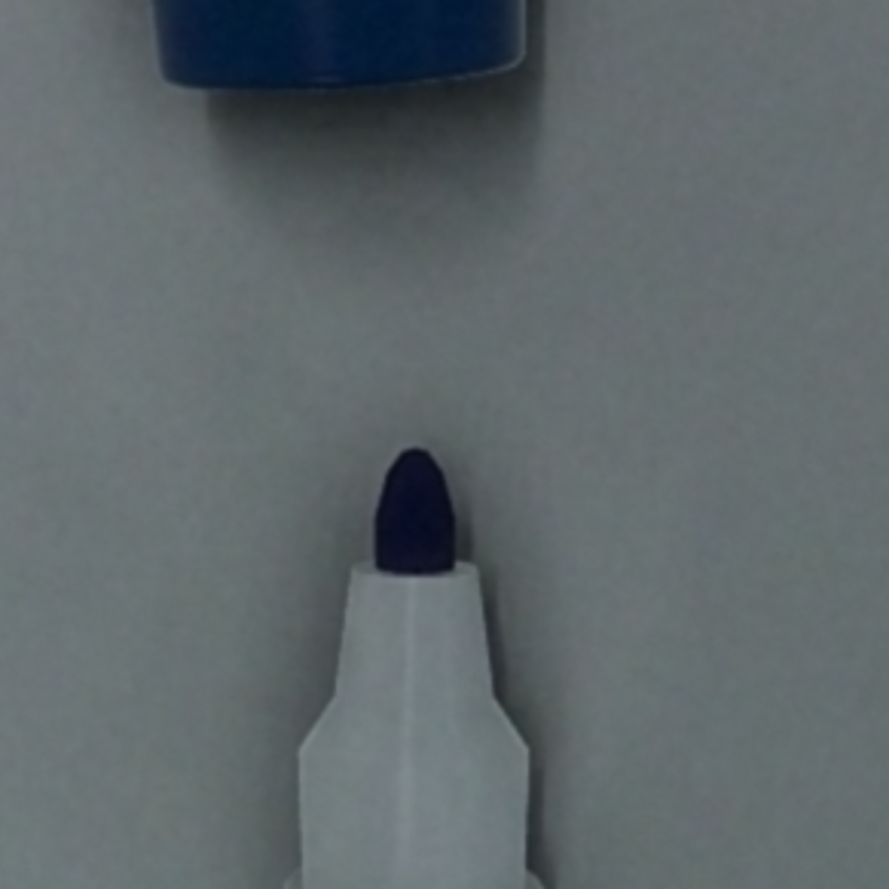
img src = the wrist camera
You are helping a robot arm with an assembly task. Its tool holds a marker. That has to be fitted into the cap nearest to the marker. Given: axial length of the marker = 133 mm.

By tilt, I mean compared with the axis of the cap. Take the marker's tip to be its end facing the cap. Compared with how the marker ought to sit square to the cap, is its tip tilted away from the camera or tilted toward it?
Away from the camera
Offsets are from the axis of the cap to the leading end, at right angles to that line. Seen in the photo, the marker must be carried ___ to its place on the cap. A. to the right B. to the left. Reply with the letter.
B
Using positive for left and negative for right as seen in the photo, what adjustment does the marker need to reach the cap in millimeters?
+3 mm
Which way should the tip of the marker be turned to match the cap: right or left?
Left
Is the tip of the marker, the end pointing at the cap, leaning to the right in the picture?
Yes
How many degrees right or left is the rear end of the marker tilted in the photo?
3° left.
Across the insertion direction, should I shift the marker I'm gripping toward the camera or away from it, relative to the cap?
I should shift it toward the camera.
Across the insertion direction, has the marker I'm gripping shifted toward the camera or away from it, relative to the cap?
It has shifted away from the camera.
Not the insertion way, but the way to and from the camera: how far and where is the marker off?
3 mm too far from the camera
